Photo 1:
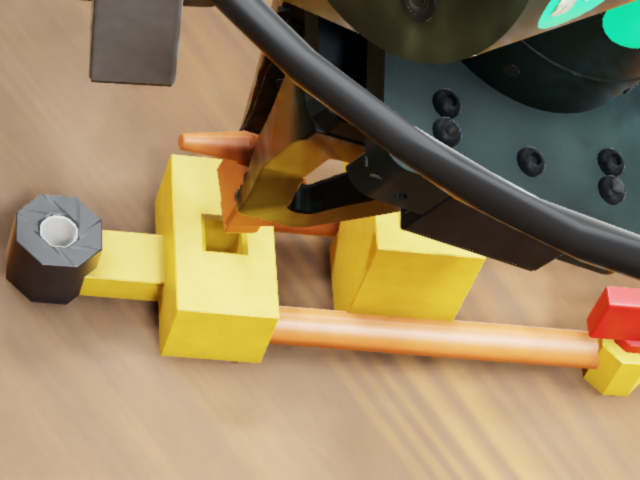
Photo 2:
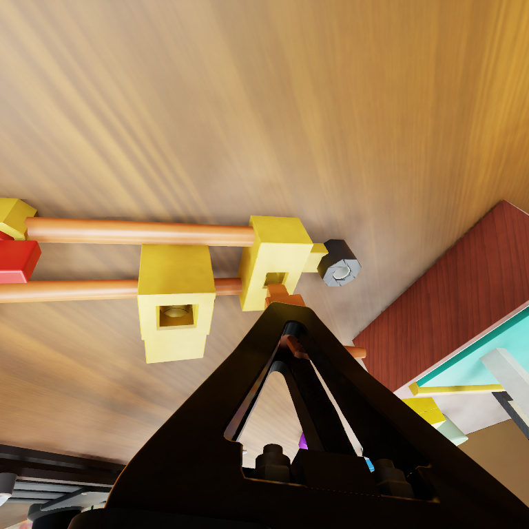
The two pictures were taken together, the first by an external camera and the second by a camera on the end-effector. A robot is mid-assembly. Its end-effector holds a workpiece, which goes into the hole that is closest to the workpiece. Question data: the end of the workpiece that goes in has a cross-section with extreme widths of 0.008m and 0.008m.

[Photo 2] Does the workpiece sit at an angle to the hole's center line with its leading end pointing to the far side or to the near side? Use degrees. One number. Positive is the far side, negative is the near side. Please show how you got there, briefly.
If it were straight, the workpiece would be seen about 51° from end-on
It's seen about 42° from end-on
Its rear end leans 51 - 42 = 9° to the near side, so its leading end points to the far side
=> +9

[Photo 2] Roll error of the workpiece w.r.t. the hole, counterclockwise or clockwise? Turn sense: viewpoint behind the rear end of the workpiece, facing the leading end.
counterclockwise

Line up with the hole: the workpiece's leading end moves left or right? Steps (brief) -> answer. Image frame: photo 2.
Leading end at (273, 288), hole at (275, 280)
Gap along the axis ≈ 4.1 mm
Pushed straight in, it lands at (271, 281)
Its miss has a component of 4.0 px left
Scale that way ≈ 2.16 px/mm
Offset = 4.0 / 2.16 = 1.9 mm
=> right
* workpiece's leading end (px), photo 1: (235, 222)
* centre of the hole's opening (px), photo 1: (224, 234)
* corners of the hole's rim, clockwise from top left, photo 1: (203, 215), (243, 219), (245, 253), (205, 249)
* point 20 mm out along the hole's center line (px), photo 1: (243, 184)
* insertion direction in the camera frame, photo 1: [-0.24, 0.56, 0.79]
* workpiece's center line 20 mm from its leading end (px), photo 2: (285, 319)
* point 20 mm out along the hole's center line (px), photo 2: (287, 315)
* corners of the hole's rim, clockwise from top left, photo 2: (267, 273), (287, 273), (282, 287), (263, 287)
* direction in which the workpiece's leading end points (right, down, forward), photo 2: [-0.21, -0.56, 0.80]
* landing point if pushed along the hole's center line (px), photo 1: (231, 232)
